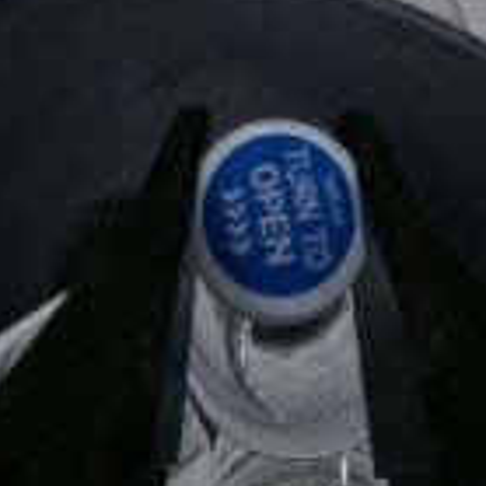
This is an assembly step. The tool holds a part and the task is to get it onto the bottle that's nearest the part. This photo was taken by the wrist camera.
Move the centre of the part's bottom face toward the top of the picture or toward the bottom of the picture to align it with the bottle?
Down

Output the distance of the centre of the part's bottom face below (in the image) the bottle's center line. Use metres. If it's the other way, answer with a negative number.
-0.0192

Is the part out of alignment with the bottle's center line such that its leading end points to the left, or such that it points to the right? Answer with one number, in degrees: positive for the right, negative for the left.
-1

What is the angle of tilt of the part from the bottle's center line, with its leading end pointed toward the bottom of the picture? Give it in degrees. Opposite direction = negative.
9

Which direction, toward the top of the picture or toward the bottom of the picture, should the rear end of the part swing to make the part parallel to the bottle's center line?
Down
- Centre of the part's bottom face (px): x=276, y=226
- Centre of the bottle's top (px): x=309, y=344
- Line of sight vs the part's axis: 8 deg
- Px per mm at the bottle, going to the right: 5.6
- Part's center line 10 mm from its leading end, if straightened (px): x=277, y=228
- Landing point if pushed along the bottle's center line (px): x=275, y=226
